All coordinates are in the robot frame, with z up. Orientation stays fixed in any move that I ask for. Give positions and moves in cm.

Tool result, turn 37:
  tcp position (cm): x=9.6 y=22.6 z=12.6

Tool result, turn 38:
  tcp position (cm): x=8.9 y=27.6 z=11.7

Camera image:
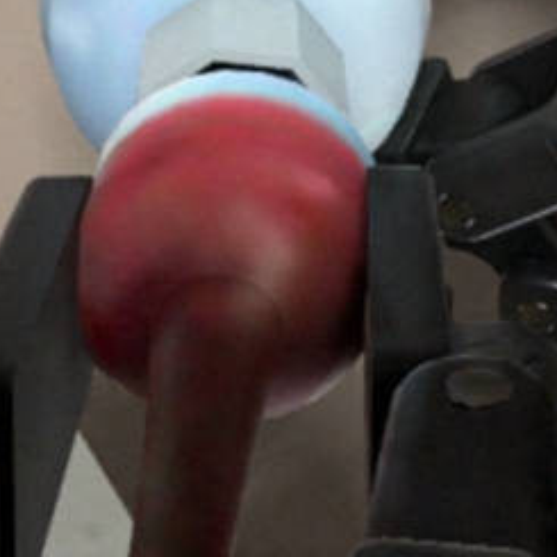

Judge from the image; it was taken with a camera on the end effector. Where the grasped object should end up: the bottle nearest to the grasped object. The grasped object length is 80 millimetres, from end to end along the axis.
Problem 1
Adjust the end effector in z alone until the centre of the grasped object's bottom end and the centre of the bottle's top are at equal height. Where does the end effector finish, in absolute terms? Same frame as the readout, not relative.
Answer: x=8.9 y=27.6 z=11.1
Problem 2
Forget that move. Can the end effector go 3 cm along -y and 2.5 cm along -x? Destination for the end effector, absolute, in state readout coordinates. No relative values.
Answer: x=6.4 y=24.6 z=11.7
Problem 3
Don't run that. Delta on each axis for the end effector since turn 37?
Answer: x=-0.7 y=5.0 z=-0.9
